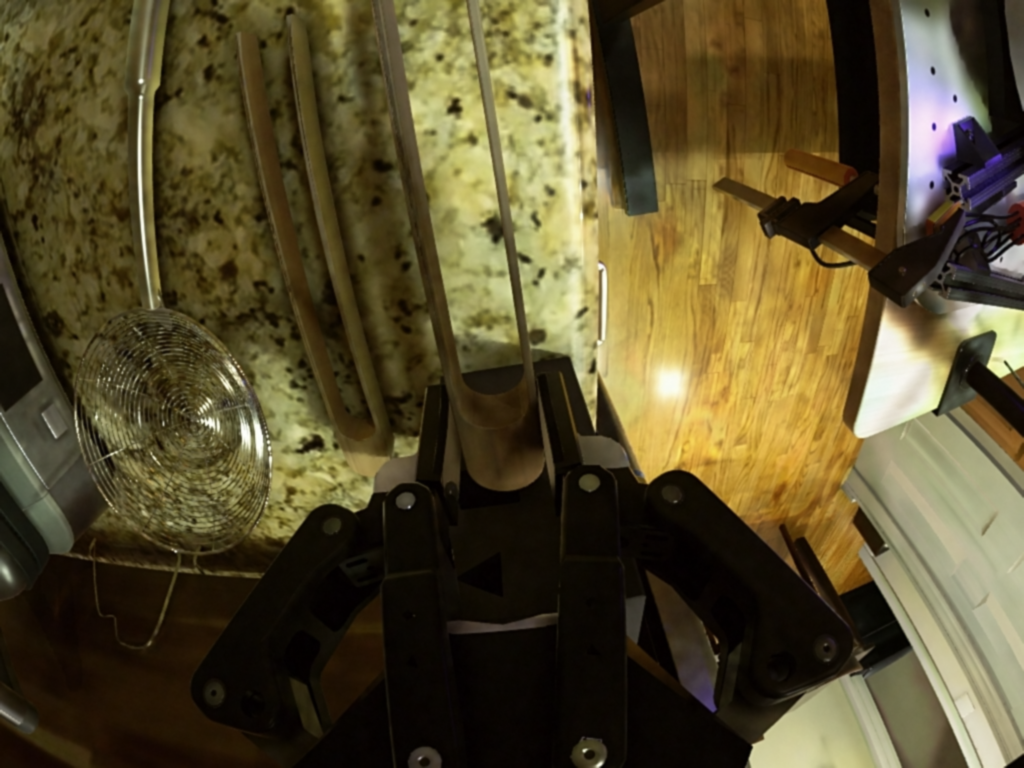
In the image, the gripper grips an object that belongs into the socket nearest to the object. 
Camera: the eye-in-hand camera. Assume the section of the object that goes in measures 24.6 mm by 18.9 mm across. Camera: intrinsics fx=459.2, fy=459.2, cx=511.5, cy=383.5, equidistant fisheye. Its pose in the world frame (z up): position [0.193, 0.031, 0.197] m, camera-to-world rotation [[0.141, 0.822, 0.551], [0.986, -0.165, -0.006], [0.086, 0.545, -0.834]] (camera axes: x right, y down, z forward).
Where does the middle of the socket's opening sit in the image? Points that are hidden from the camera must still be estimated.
[482, 486]
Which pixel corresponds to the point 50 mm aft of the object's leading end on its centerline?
[485, 342]
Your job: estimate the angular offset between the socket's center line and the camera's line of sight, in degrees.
44.8 deg
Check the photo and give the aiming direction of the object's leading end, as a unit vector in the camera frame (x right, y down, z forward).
[0.13, 0.84, 0.53]
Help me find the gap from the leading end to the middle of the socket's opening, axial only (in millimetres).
7.7 mm
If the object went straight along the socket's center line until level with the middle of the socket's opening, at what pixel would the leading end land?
[512, 487]
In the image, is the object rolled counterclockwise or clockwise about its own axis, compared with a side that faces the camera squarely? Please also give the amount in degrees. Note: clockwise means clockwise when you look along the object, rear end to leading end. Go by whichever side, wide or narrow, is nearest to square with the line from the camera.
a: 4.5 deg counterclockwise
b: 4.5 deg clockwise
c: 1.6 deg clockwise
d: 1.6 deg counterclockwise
b
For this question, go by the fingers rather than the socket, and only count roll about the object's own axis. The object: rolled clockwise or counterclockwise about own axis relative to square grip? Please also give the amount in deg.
counterclockwise, 0.8 deg
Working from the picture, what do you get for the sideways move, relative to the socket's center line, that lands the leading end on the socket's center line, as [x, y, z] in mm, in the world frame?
[0.0, -10.5, -2.8]
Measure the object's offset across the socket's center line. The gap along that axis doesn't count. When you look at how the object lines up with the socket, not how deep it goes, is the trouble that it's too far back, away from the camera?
No
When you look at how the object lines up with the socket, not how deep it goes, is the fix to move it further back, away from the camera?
Yes
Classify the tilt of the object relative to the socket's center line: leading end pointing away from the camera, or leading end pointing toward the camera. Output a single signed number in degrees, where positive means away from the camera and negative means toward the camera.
-1.4
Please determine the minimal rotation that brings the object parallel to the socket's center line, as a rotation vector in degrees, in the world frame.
[0, 2, 1]
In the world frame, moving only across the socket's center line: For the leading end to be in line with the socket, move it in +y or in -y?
-y
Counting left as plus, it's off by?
-10.2 mm
